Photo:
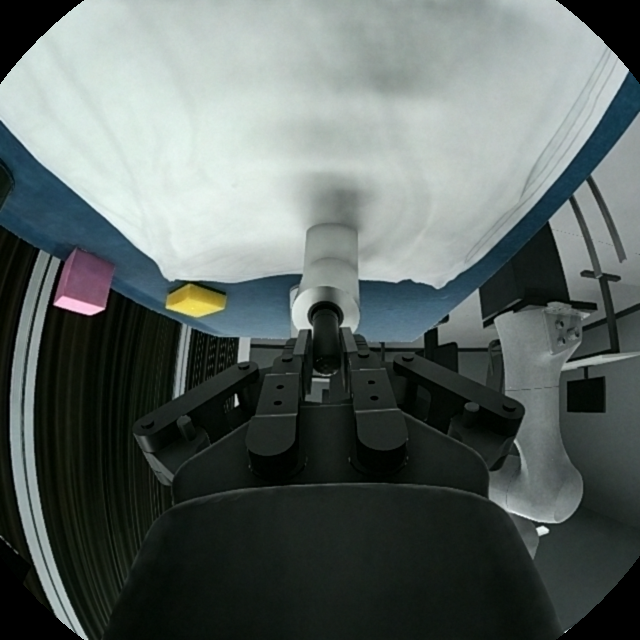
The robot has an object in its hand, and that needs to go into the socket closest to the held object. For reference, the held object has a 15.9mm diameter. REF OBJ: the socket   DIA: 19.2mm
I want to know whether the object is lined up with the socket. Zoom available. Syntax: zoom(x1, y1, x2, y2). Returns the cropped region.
zoom(290, 280, 390, 380)
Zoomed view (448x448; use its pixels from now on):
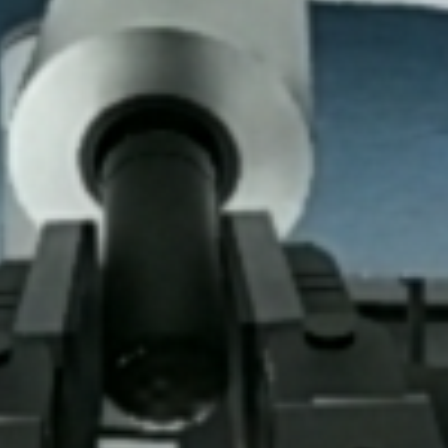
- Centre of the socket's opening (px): (158, 164)
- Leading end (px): (157, 177)
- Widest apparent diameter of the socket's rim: 131 px
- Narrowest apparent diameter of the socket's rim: 110 px
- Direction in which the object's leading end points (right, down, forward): [-0.01, -0.54, 0.84]
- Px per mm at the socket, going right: 6.9
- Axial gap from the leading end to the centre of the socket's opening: 4 mm
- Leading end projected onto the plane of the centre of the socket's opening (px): (159, 161)
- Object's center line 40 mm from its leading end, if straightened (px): (130, 364)
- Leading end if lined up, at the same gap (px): (156, 180)
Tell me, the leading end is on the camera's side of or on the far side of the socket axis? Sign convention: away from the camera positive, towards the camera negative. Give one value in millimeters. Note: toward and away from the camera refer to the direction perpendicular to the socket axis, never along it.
-1
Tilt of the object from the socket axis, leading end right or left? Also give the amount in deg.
Left, 6°
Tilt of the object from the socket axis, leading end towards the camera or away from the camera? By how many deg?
Away, 1°
